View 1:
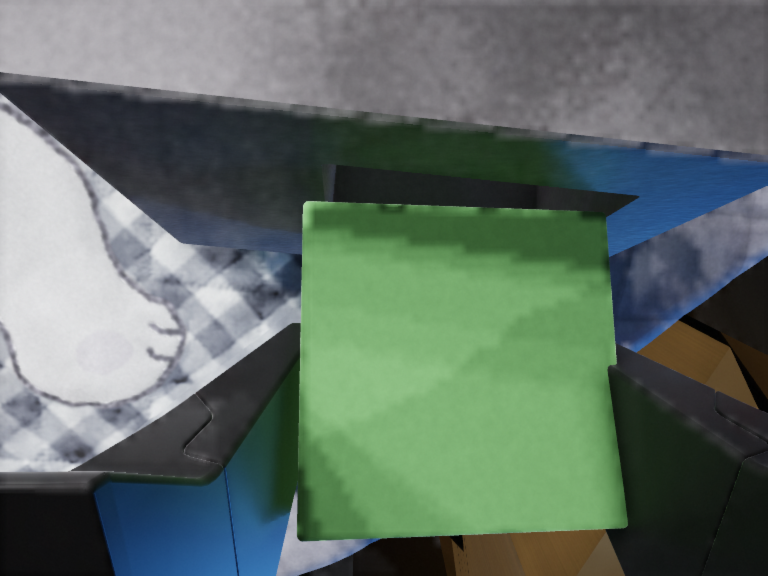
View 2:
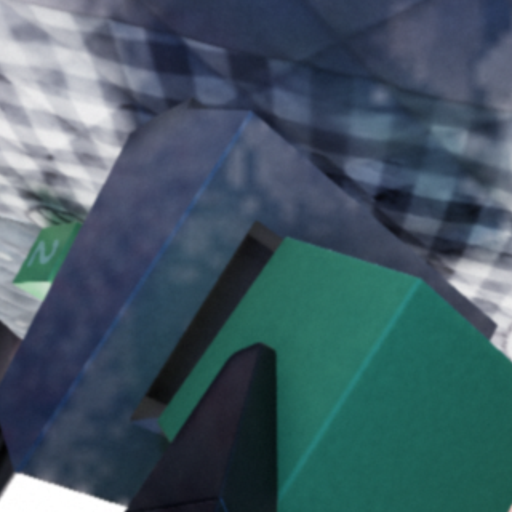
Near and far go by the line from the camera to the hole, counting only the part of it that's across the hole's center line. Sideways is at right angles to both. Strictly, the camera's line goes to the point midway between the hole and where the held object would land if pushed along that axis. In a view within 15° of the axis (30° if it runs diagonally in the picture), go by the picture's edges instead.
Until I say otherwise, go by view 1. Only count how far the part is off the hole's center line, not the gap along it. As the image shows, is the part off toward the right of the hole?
No
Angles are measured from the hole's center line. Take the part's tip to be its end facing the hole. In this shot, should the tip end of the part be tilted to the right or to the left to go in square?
It should be tilted to the right.
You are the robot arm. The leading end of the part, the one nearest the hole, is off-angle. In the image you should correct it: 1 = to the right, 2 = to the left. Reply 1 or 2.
1
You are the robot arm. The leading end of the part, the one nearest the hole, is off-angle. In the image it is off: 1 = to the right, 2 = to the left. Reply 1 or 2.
2
